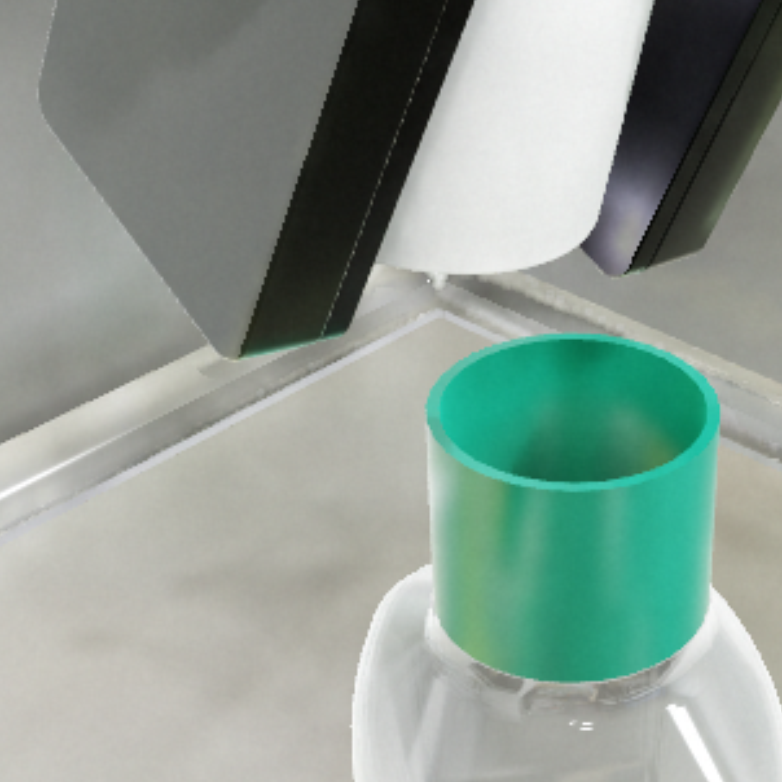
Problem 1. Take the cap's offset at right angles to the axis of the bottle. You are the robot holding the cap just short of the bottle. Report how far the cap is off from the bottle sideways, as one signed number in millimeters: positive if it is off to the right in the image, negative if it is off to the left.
-10.2 mm

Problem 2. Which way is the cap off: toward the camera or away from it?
Toward the camera, 7.6 mm.

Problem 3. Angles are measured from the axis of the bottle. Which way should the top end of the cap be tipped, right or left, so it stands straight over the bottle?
It should be tipped left.

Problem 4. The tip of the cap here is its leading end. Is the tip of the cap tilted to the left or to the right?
The tip is tilted to the left.

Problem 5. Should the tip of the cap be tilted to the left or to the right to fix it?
The tip should be tilted to the right.

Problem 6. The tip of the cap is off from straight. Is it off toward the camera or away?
away

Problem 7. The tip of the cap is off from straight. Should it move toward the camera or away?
toward

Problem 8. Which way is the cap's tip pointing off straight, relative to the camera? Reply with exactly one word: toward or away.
away
